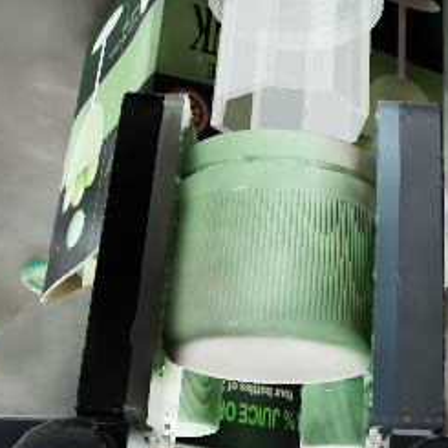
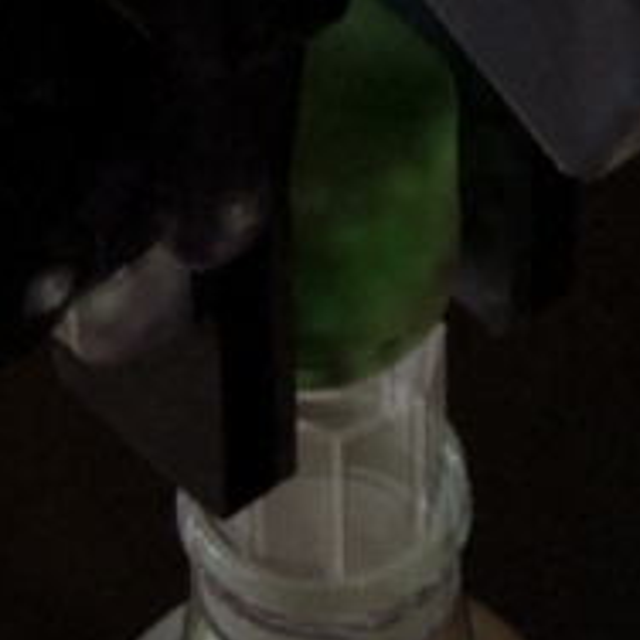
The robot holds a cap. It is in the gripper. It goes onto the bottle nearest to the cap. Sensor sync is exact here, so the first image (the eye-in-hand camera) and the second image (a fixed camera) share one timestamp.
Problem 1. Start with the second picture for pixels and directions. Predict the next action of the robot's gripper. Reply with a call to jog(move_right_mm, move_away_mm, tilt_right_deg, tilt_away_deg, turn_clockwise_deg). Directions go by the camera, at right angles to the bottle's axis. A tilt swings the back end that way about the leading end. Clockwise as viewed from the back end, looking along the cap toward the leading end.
jog(1.5, -1.2, -1, 1, 0)
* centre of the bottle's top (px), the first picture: x=288, y=120
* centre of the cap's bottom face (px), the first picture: x=281, y=173
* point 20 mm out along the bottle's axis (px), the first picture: x=278, y=270
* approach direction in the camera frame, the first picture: [0.04, -0.87, 0.49]
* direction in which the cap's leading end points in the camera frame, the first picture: [0.04, -0.88, 0.48]
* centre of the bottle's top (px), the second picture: x=320, y=345
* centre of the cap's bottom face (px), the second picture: x=300, y=270
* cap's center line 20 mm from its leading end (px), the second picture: x=298, y=115
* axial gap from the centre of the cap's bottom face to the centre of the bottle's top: 8 mm
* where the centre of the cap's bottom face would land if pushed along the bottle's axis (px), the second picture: x=301, y=333
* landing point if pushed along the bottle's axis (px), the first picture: x=285, y=113

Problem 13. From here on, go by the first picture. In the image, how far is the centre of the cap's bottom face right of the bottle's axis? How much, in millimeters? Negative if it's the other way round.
0
